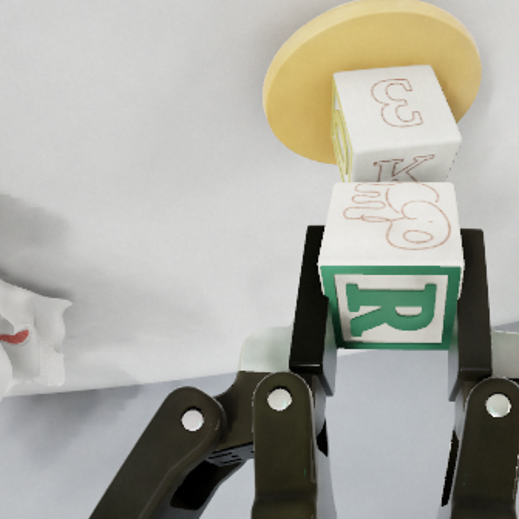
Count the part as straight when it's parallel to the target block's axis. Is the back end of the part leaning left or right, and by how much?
Left, 10°

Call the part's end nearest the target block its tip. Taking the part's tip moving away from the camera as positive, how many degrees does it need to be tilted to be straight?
-27°

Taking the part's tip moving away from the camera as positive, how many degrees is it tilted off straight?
27°

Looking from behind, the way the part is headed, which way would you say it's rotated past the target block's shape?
Counterclockwise.

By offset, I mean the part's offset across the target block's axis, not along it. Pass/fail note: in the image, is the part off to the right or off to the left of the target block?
Off to the left

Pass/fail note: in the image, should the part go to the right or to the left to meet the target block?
To the right
